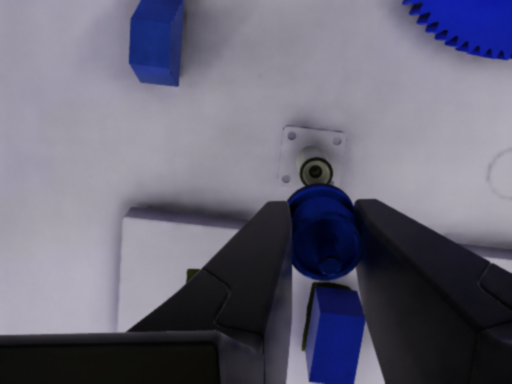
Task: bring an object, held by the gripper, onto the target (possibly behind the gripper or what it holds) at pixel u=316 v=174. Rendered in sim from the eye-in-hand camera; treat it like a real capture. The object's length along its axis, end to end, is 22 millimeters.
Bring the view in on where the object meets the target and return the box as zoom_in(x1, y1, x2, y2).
zoom_in(210, 120, 390, 300)
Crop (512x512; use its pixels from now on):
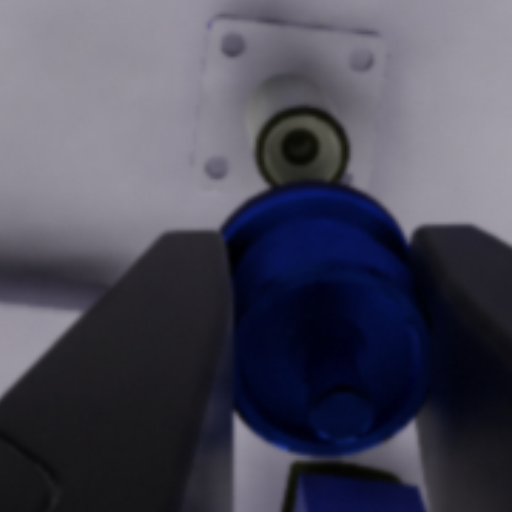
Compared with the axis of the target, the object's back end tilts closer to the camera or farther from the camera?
Farther
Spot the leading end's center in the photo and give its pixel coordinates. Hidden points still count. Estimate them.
(307, 272)
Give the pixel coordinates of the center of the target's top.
(302, 153)
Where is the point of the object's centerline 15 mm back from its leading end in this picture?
(330, 362)
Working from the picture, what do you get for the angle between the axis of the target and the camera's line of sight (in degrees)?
16
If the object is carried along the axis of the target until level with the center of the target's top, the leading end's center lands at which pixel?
(276, 161)
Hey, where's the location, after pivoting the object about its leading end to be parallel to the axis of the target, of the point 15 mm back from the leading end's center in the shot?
(329, 351)
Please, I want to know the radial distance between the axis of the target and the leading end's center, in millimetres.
2
